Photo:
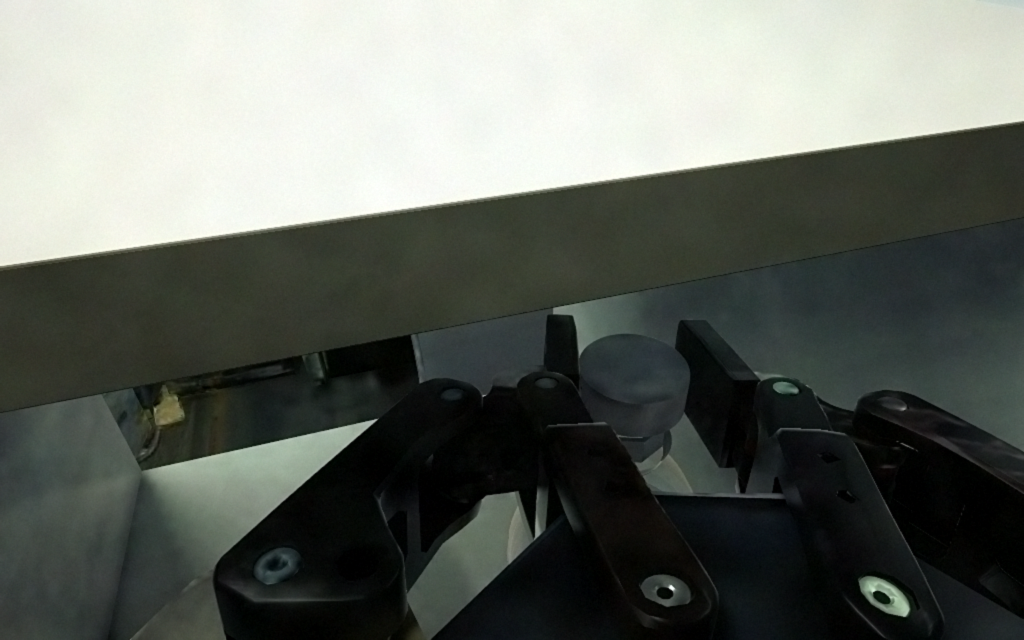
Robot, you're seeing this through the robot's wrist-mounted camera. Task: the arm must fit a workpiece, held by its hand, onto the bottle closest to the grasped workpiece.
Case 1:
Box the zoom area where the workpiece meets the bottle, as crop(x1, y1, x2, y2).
crop(530, 330, 700, 500)
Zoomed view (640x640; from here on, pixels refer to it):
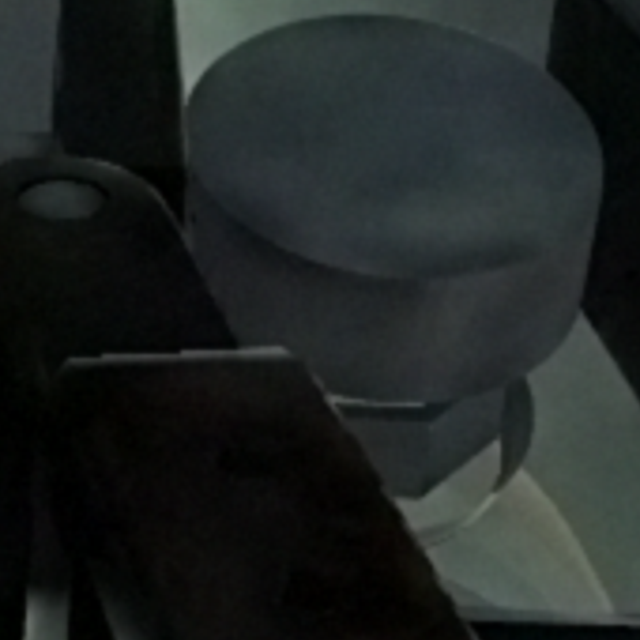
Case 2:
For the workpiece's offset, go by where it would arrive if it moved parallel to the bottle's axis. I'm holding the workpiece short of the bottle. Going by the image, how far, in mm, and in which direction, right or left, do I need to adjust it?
0.8 mm, left
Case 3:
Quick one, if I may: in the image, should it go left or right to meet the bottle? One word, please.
left
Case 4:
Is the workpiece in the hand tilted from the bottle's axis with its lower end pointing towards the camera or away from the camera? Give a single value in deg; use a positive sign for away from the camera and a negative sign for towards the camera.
-0.2
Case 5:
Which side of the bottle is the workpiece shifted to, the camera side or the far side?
The camera side, 4.1 mm.
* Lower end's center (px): (374, 259)
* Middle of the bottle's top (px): (356, 312)
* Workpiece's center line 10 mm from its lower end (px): (389, 146)
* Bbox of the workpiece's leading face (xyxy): [170, 131, 580, 406]
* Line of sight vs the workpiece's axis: 48.5°
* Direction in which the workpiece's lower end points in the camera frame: [0.01, 0.82, 0.58]
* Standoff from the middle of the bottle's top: 9.0 mm
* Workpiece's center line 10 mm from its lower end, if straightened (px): (388, 147)
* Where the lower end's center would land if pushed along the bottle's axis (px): (361, 354)
